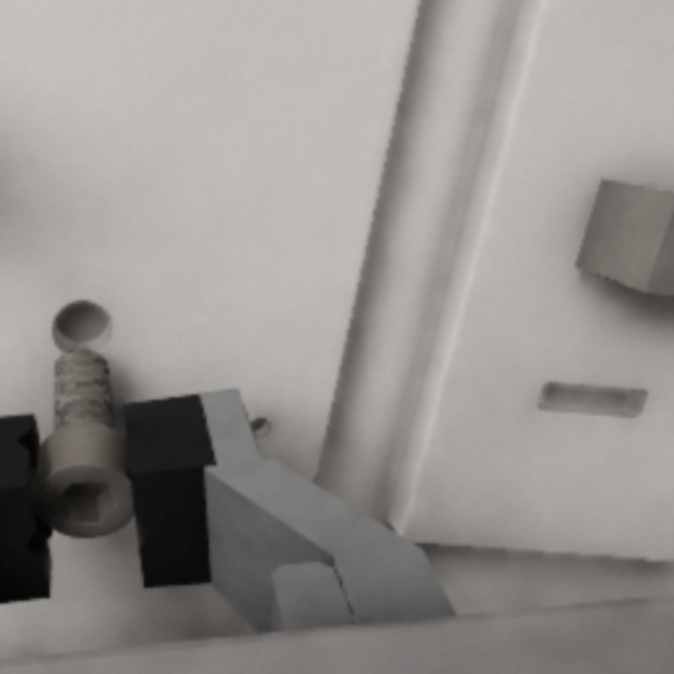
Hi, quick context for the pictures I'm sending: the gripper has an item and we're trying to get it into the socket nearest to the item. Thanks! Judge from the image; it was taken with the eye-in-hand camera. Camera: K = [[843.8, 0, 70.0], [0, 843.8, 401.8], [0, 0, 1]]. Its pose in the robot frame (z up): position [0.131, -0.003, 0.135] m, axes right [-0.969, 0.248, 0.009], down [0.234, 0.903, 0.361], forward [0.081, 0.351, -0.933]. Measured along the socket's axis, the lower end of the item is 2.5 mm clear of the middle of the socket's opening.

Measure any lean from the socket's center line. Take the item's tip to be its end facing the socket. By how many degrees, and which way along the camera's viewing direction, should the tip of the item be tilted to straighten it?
15.7° away from the camera
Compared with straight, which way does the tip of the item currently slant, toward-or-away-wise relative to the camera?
Toward the camera
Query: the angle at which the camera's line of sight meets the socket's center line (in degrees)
16.4 degrees
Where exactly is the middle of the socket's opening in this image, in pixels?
(82, 331)
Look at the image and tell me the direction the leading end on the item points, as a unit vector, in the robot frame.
[-0.07, -0.26, -0.96]
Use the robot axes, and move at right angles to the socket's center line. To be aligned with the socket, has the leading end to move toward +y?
No
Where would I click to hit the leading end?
(81, 369)
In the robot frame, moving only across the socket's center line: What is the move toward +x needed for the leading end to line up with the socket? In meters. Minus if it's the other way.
-0.0015
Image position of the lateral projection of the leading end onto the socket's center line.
(83, 335)
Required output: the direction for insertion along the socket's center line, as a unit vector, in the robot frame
[0.00, 0.00, -1.00]
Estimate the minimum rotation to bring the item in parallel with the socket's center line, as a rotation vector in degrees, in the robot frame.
[15, -4, 0]
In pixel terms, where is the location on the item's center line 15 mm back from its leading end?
(84, 433)
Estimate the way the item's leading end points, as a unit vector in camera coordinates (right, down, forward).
[-0.01, -0.60, 0.80]
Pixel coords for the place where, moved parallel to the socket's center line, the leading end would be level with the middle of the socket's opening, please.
(81, 363)
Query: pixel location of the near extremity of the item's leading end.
(79, 346)
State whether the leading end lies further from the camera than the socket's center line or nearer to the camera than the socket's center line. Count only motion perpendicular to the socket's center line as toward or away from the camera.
Further
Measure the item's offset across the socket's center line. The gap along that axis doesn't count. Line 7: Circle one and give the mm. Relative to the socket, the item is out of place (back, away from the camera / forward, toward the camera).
Back, away from the camera, 5.1 mm
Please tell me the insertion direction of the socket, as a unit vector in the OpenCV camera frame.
[-0.01, -0.36, 0.93]
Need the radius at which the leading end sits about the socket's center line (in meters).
0.0052 m
